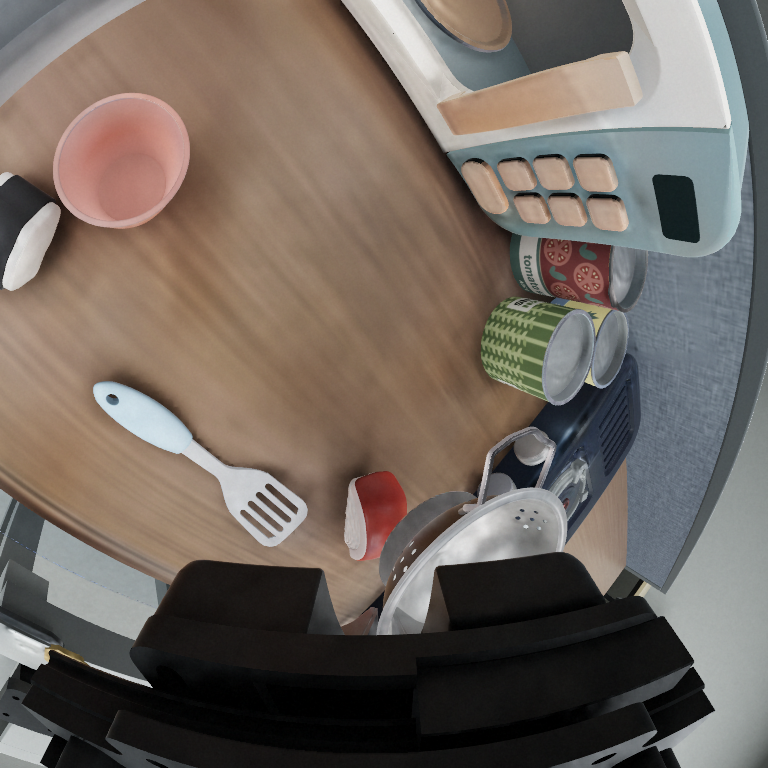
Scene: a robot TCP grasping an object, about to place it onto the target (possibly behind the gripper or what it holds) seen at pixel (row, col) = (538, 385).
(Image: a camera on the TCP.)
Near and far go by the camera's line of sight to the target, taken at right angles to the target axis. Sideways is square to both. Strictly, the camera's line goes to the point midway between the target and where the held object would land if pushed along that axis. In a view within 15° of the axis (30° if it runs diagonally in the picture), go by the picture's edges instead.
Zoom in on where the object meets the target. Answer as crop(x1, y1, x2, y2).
crop(320, 440, 520, 640)
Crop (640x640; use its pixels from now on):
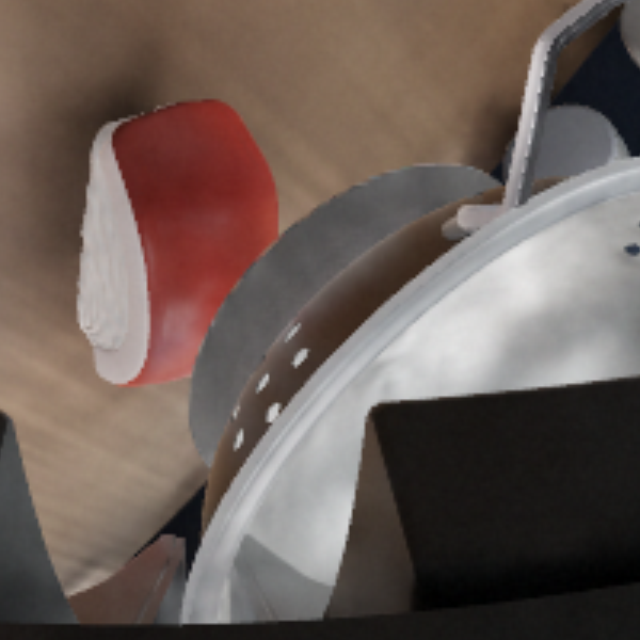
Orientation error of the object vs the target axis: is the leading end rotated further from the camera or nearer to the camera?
further
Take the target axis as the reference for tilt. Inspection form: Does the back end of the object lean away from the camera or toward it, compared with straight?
The back end leans 7° toward the camera.
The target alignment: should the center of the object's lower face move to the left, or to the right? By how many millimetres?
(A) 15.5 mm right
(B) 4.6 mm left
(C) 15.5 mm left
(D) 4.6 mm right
C
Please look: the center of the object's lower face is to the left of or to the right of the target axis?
right
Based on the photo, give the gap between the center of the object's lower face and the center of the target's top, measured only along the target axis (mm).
35.4
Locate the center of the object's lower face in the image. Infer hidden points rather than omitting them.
(369, 339)
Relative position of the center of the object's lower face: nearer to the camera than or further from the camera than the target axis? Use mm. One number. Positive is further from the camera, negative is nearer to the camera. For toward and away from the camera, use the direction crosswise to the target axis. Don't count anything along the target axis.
-14.9
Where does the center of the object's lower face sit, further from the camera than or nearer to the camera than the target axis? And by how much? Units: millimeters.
14.9 mm nearer
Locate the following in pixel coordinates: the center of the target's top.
(209, 313)
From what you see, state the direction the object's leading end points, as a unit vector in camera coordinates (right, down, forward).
[-0.45, -0.24, 0.86]
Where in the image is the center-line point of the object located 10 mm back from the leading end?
(407, 376)
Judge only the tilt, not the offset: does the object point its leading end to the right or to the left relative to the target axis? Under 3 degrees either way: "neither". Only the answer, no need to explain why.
neither
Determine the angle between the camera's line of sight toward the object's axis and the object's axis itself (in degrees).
52
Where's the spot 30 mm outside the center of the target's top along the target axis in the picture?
(309, 421)
